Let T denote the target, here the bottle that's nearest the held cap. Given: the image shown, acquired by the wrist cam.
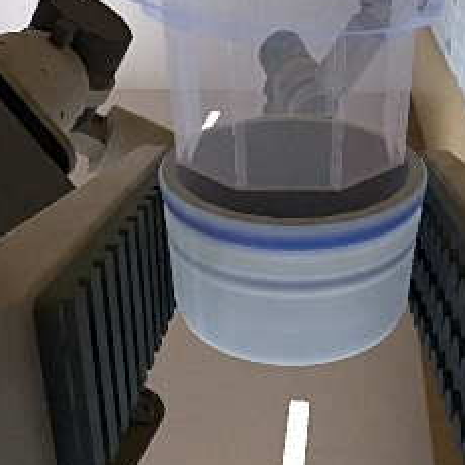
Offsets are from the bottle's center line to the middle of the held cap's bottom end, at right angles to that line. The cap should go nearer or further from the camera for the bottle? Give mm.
Nearer, 2 mm.
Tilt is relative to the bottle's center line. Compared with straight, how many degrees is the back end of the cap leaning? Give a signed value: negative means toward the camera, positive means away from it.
+2°
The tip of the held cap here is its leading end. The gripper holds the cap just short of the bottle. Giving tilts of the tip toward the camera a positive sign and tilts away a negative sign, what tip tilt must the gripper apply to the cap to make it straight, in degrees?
-2°
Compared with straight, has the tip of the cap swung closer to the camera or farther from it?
closer
